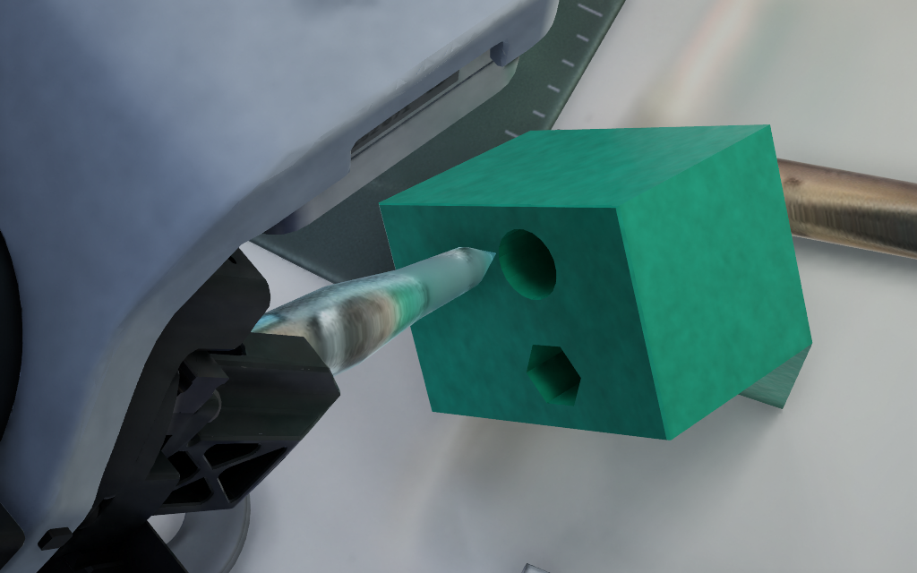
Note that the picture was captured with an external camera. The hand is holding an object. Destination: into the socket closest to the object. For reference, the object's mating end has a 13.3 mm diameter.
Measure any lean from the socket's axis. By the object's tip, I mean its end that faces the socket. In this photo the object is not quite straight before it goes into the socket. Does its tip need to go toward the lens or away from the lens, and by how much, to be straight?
Toward the lens, 5°
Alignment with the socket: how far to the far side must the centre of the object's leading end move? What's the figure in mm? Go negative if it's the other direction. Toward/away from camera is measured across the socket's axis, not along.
2.5
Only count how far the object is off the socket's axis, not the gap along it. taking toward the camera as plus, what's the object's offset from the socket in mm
+2.5 mm
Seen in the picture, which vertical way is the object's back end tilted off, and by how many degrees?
Up, 2°
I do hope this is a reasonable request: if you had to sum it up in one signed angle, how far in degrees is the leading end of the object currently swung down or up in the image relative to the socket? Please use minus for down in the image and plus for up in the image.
-2°
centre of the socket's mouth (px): (527, 264)
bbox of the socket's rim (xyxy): [498, 229, 556, 300]
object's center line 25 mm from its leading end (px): (411, 292)
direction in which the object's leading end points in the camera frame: [0.63, -0.30, 0.71]
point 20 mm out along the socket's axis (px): (458, 302)
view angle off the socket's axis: 48°
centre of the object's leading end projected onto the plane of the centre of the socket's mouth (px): (523, 238)
